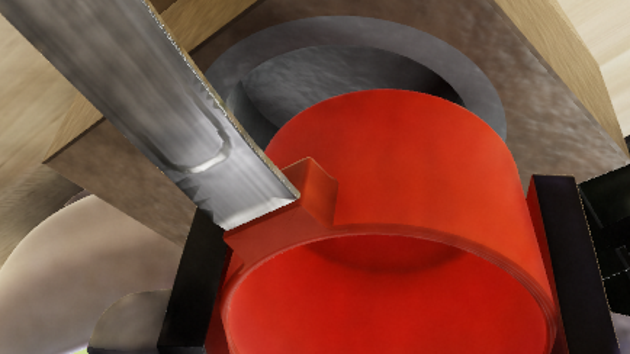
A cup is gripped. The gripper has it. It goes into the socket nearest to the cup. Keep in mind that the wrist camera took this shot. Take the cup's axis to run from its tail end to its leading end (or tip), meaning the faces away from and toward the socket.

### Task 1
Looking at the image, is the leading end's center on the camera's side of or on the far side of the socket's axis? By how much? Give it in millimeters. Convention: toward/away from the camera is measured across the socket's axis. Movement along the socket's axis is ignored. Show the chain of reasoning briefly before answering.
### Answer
Leading end at [385, 184], socket at [344, 141]
Gap along the axis ≈ 11.8 mm
Pushed straight in, it lands at [385, 141]
Its miss has a component of 2.1 px towards the camera
Scale that way ≈ 3.12 px/mm
Offset = 2.1 / 3.12 = 0.7 mm
Answer: Camera's side, 0.7 mm
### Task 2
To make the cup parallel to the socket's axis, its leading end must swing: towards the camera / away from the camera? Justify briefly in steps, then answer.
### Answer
If it were straight, the cup would be seen about 52° from end-on
It's seen about 44° from end-on
Its tail end leans 52 - 44 = 8° towards the camera, so its leading end points away from the camera
Answer: Towards
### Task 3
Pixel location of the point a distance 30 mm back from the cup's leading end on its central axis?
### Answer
[383, 313]
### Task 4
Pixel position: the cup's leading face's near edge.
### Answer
[392, 83]
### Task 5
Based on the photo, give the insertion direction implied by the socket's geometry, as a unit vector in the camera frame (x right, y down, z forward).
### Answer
[0.10, -0.69, 0.72]
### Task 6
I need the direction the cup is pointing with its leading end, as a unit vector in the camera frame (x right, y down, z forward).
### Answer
[0.11, -0.58, 0.81]
